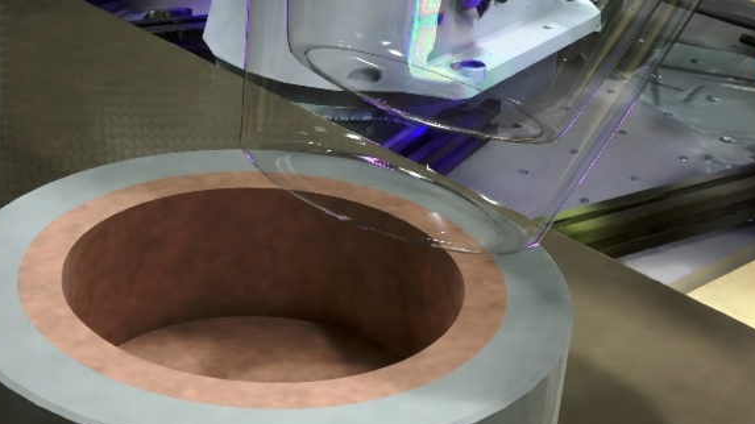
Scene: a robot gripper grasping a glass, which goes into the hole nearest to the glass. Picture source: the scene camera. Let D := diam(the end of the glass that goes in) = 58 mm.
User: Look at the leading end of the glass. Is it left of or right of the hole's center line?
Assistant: right
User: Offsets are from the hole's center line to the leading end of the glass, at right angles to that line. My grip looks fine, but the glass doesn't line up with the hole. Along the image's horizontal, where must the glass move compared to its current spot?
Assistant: To the left of it.
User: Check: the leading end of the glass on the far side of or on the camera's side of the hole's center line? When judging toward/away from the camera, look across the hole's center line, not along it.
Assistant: far side
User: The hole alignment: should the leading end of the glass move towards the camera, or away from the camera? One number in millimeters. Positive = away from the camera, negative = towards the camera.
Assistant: -5.1
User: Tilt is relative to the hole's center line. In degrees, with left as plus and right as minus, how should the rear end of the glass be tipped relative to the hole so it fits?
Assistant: +15°
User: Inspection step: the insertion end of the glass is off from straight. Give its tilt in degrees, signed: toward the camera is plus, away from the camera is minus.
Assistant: 11°
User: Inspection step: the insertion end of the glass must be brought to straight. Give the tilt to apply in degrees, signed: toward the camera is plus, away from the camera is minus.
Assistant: -11°
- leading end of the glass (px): x=387, y=198
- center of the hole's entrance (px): x=265, y=274
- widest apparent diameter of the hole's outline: 402 px
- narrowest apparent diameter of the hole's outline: 194 px
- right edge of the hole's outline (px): x=465, y=287
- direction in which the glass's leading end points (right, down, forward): [-0.32, 0.90, 0.29]
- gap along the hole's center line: 11.5 mm
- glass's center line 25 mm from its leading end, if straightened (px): x=401, y=39
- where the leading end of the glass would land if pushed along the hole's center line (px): x=381, y=266
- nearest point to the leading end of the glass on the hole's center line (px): x=268, y=205
